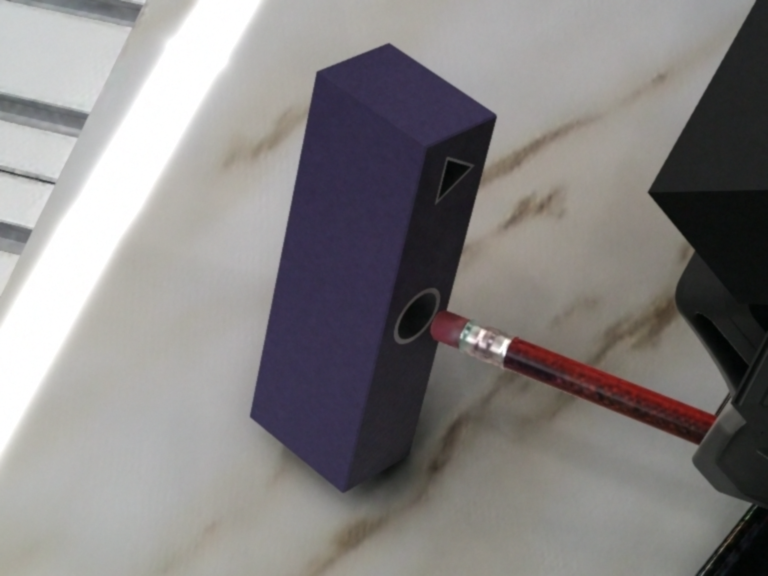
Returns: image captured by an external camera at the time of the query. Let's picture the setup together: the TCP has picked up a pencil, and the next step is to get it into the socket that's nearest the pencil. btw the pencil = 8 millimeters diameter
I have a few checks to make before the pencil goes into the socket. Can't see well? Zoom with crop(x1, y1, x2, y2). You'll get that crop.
crop(350, 250, 560, 460)
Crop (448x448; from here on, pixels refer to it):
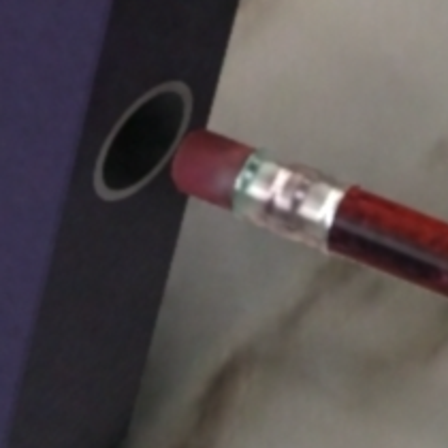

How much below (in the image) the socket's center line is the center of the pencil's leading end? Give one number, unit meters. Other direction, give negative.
-0.0013

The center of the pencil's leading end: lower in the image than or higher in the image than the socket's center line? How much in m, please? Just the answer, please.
higher, 0.0013 m

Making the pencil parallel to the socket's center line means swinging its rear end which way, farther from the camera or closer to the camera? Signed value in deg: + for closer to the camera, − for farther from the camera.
4

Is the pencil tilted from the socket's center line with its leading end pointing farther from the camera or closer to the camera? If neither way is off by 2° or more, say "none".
closer

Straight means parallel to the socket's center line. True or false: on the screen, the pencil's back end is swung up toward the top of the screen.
True

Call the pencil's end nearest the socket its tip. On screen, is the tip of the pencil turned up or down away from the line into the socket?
down

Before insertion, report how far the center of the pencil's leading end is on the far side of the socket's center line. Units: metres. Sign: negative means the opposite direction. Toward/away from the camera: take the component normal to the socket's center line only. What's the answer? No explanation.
0.0026
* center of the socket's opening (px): x=143, y=141
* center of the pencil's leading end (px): x=184, y=156
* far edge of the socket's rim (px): x=164, y=156
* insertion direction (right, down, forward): [-0.71, -0.53, 0.47]
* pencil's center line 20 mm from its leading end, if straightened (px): x=321, y=258
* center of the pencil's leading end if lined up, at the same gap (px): x=168, y=160
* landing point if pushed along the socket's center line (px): x=159, y=137
